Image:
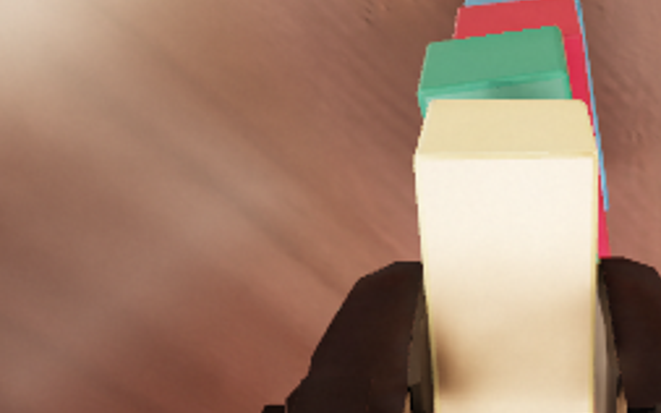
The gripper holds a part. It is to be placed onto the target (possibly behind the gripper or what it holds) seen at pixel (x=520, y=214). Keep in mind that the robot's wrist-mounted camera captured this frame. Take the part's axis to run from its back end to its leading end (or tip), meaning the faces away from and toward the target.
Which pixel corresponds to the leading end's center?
[512, 249]
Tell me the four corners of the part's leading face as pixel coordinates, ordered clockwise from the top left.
[428, 98], [586, 99], [582, 376], [447, 382]
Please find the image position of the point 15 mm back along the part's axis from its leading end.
[513, 284]
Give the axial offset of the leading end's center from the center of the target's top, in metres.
0.0153
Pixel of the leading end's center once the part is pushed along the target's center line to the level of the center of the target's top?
[511, 212]
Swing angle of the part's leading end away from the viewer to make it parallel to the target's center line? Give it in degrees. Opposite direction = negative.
-6
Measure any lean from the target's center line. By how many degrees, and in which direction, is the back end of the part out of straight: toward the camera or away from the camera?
6°, toward the camera
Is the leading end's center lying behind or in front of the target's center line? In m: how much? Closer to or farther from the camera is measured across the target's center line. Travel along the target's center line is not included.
0.0006 m in front
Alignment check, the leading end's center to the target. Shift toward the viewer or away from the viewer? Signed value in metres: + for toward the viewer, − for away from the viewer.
-0.0006
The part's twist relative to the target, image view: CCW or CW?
CW
